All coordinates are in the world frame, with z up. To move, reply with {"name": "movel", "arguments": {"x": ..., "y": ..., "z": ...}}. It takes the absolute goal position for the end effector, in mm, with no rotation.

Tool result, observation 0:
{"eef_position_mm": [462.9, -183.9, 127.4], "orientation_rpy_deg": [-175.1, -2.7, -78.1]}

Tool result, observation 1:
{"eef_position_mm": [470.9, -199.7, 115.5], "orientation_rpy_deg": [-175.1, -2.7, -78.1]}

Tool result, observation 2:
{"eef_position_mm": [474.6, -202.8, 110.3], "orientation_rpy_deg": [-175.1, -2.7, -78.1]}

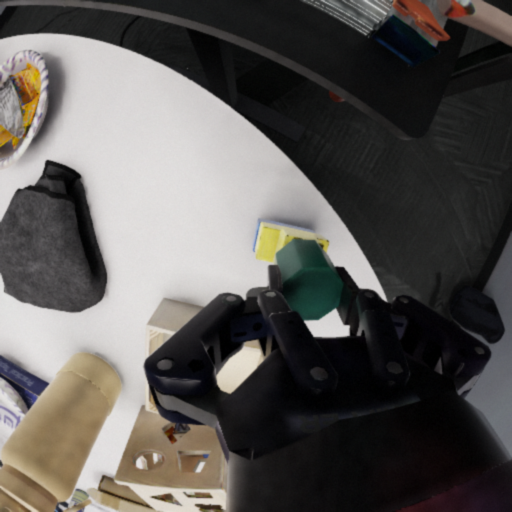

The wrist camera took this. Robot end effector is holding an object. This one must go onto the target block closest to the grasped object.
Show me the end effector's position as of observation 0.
[462.9, -183.9, 127.4]

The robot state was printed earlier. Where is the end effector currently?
[474.6, -202.8, 110.3]
